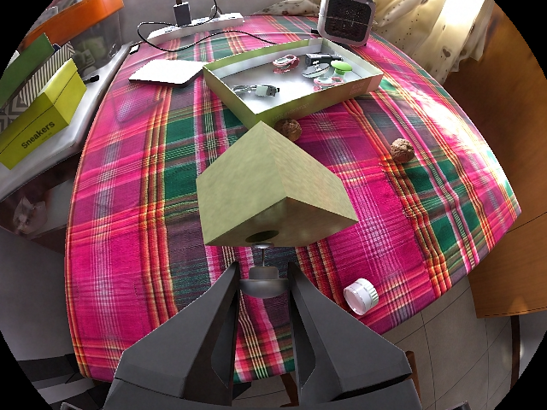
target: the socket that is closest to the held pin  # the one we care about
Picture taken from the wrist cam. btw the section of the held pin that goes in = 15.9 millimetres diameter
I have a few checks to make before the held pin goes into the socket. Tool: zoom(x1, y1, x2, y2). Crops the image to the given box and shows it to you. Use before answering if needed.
zoom(200, 200, 320, 320)
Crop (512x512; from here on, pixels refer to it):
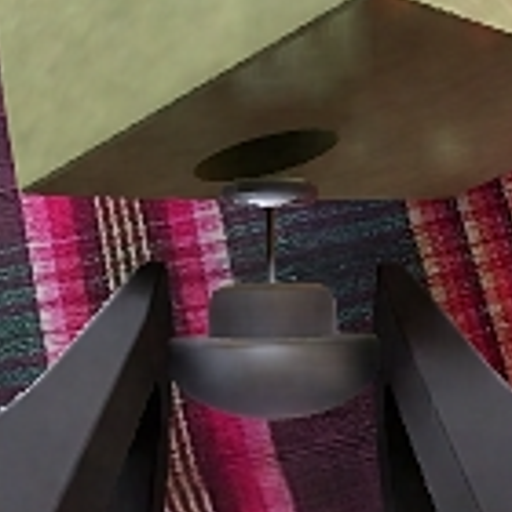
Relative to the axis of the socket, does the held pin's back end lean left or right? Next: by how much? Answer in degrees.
Left, 13 degrees
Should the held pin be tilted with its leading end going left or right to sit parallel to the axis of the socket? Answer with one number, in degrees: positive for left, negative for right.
13
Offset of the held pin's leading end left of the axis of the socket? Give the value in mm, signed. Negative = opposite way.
0.5
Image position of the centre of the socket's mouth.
(266, 156)
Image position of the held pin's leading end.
(269, 180)
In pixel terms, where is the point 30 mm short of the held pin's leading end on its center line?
(275, 415)
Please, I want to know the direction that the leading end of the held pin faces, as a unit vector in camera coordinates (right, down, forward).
[-0.03, -0.95, 0.31]
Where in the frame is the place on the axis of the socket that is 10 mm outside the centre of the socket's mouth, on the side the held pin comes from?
(286, 230)
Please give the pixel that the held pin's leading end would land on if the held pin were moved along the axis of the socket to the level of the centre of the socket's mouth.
(262, 156)
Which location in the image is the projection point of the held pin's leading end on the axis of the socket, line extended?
(272, 180)
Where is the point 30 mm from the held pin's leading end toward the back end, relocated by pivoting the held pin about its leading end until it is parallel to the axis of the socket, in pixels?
(332, 409)
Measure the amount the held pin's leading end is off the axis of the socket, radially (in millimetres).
0.8 mm
